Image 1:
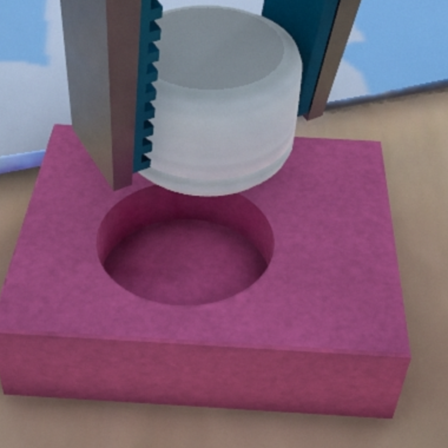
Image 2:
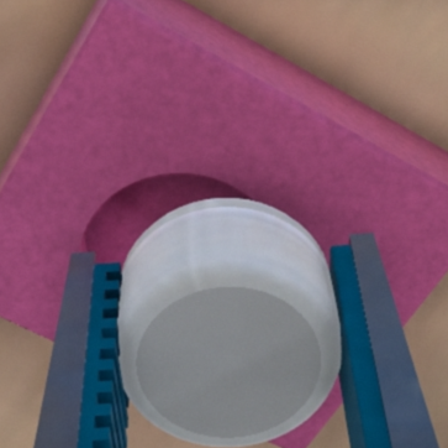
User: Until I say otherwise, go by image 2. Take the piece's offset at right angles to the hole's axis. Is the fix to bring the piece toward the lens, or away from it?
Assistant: Away from the lens, 6.1 mm.
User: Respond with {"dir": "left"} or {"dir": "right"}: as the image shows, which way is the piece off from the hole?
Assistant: {"dir": "right"}
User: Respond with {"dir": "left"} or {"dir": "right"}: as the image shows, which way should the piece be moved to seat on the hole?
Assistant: {"dir": "left"}
